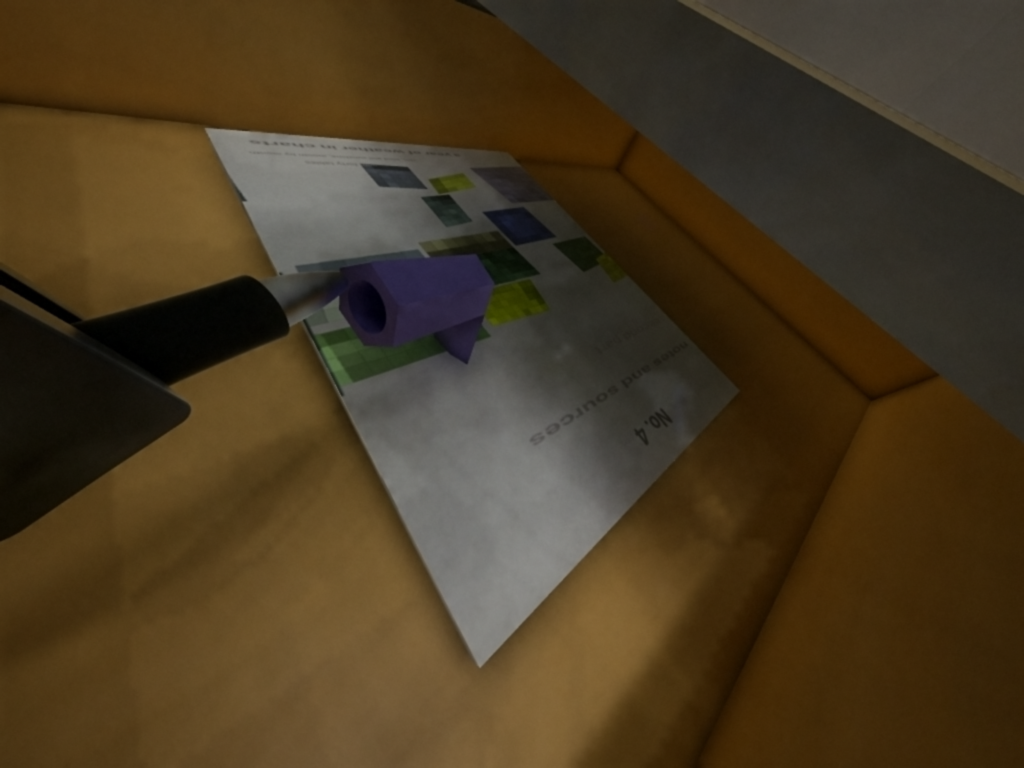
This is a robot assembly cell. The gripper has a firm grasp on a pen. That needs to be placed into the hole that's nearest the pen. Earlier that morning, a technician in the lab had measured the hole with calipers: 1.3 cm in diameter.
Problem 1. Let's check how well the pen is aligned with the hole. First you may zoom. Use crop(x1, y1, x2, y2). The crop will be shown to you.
crop(20, 0, 550, 530)
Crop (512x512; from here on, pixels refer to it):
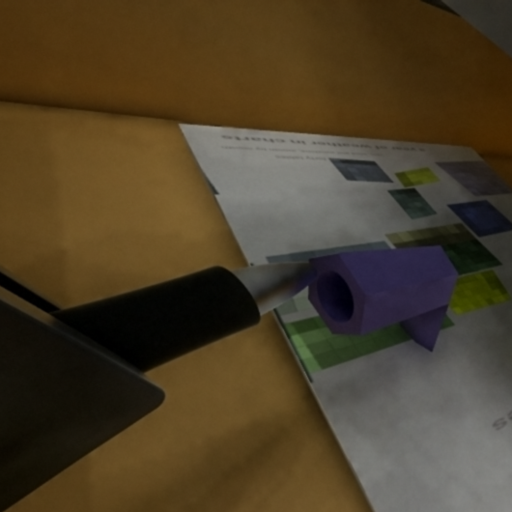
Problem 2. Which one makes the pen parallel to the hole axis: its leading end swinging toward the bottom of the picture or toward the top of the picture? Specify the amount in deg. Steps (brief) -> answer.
Leading end at (312, 269)
30 mm back along its center line: (153, 326)
If it were straight, that would be at (130, 290)
The difference has a component of 41.5 px toward the bottom of the picture
At about 7.34 px/mm, that's 41.5 / 7.34 = 5.7 mm
Its back end leans asin(5.7 / 30) = 11° that way, so its leading end points toward the top of the picture
So: 11 degrees down
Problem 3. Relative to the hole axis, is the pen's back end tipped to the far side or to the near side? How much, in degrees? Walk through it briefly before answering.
If it were straight, the pen would be seen about 56° from end-on
It's seen about 58° from end-on
Its back end leans 58 - 56 = 2° to the far side, so its leading end points to the near side
So: 2 degrees to the far side
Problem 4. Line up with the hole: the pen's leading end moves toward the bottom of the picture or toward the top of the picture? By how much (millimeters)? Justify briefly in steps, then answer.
Leading end at (312, 269), hole at (334, 297)
Gap along the axis ≈ 3.3 mm
Pushed straight in, it lands at (325, 268)
Its miss has a component of 30.4 px toward the top of the picture
Scale that way ≈ 4.39 px/mm
Offset = 30.4 / 4.39 = 6.9 mm
So: 6.9 mm down
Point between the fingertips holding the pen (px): (18, 403)
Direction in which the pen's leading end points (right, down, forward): [0.46, -0.55, 0.70]
